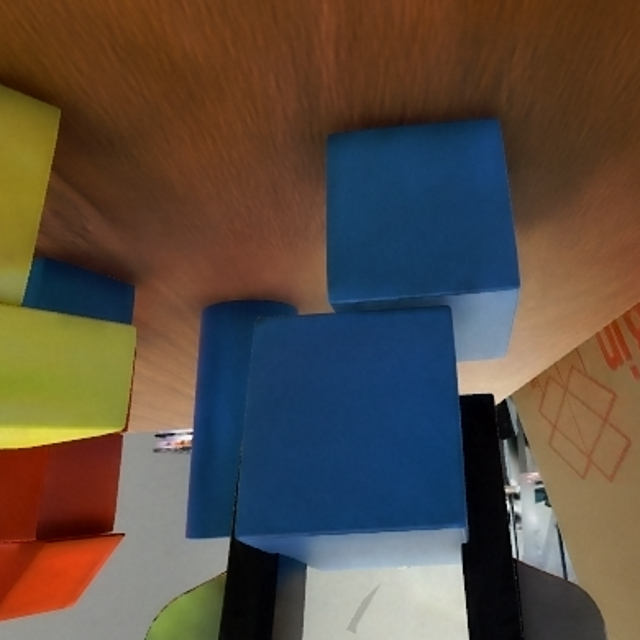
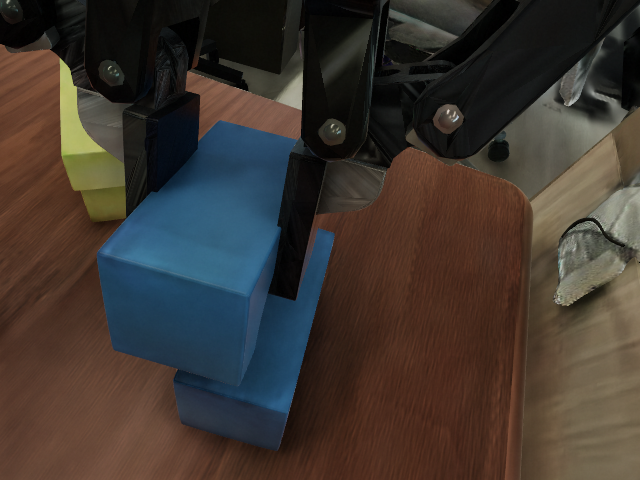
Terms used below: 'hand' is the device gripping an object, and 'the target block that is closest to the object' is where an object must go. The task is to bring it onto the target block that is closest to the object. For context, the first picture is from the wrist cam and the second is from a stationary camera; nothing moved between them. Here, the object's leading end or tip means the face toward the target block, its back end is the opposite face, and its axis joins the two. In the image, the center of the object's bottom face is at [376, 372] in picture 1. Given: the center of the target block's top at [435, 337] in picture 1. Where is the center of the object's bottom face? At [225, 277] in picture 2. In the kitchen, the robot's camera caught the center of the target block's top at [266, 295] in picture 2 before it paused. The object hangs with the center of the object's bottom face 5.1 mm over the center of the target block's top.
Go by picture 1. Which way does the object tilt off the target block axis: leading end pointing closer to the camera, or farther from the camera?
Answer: farther
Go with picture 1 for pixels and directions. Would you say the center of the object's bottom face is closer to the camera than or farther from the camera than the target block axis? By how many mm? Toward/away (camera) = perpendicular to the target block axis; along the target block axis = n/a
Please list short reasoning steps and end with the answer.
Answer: Picture 1: leading end at [376, 372], target block at [435, 337]
Picture 2: leading end at [225, 277], target block at [266, 295]
Let g be the gap along the axis, d the offset away from picture 1's camera, and s the offset to the right in picture 1
s ≈ -11.1 mm
In picture 1 it looks 5.3 mm out along the axis: 0.98 g + 0.19 d + 0.01 s = 5.3
In picture 2 it looks 3.5 mm out along the axis: 0.57 g - 0.79 d - 0.22 s = 3.5
Solving: g = 5.1 mm, d = 2.3 mm
Final answer: farther, 2.3 mm
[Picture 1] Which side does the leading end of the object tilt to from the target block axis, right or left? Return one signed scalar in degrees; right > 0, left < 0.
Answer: 1
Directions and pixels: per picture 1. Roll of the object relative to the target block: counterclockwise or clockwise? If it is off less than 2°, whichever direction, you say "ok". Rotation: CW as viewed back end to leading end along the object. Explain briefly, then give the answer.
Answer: Across its leading end, its midline runs from [297, 376] to [456, 367]
Matched to the target block, that would run from [297, 377] to [455, 366]
So it's rolled about 1° clockwise
Final answer: ok
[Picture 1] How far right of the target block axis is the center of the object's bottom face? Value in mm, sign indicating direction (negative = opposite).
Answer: -11.1
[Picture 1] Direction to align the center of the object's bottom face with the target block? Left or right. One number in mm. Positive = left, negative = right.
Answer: -11.1
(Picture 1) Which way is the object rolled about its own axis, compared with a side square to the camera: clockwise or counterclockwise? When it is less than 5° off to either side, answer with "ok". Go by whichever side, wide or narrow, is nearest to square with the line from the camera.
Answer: counterclockwise
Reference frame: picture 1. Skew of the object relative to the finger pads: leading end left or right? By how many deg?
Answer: 0°
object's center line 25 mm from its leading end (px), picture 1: [377, 526]
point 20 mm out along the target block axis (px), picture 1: [443, 456]
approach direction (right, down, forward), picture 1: [-0.06, -0.90, 0.43]
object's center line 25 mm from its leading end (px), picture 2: [230, 201]
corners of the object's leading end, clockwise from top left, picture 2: [215, 202], [303, 226], [239, 388], [111, 351]
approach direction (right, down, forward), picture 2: [-0.15, 0.65, 0.74]
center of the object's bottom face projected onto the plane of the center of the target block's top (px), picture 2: [225, 288]
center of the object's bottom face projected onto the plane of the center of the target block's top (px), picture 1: [375, 343]
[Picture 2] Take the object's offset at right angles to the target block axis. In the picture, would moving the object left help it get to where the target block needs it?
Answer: No
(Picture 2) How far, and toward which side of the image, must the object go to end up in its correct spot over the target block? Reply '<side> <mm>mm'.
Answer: right 11.2mm
